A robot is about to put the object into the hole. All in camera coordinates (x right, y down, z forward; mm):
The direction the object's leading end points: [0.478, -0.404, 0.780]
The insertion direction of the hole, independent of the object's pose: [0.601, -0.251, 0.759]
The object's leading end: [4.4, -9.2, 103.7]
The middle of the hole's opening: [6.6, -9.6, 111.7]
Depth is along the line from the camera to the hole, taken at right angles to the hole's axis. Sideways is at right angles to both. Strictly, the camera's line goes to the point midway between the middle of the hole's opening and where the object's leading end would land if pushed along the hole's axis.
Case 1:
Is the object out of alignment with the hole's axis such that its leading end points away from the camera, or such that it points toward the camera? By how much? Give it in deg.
4 degrees away
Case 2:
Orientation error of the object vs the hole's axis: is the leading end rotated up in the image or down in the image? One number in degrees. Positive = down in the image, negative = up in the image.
-10
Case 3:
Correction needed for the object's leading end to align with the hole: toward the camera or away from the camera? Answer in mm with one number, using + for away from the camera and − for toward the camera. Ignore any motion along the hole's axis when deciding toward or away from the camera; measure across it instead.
3
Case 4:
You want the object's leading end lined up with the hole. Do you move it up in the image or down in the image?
down
